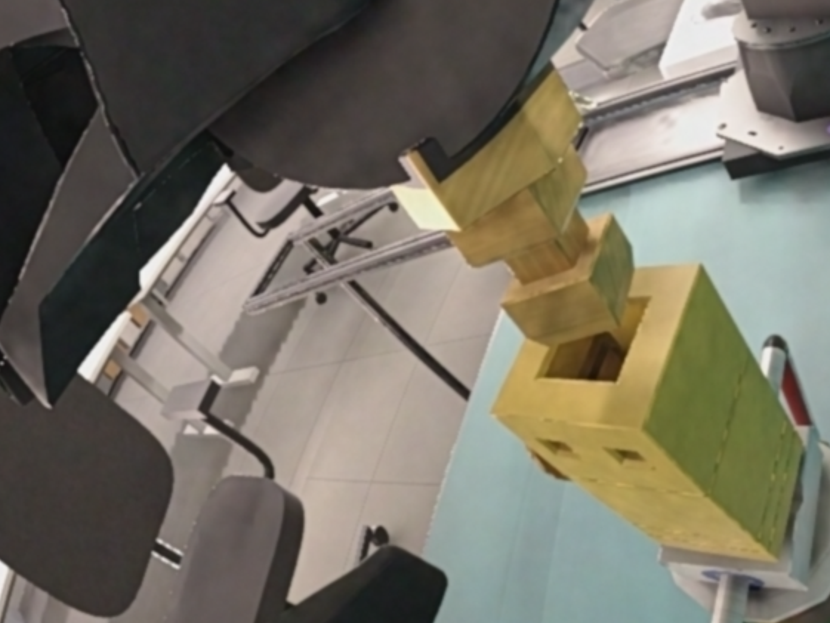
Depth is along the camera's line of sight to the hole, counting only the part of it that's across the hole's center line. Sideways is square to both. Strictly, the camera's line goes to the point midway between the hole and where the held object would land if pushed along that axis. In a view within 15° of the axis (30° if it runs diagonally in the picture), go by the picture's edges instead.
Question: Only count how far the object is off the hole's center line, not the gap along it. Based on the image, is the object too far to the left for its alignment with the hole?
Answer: No

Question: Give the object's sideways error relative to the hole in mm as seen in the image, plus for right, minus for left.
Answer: +2.4 mm

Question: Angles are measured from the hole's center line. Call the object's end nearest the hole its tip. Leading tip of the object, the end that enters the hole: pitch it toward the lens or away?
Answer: Away

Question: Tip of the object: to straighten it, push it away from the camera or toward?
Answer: Away

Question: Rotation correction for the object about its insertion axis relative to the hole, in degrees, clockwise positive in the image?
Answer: +15

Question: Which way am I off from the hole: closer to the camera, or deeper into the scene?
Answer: Closer to the camera.
